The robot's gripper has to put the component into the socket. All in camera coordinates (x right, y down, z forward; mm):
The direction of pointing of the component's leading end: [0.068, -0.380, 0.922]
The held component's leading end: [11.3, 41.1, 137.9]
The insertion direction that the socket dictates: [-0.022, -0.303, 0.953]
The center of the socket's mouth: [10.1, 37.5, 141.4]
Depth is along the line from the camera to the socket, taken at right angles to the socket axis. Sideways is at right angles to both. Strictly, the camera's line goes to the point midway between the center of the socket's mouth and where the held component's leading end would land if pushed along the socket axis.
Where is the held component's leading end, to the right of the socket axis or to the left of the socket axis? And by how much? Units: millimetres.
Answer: 1 mm right
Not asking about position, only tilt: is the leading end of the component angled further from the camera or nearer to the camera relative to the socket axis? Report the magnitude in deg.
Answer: 4° nearer
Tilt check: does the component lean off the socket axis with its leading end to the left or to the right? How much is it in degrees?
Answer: 6° right
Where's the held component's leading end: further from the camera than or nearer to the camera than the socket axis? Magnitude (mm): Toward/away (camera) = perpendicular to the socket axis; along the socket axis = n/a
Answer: 2 mm further
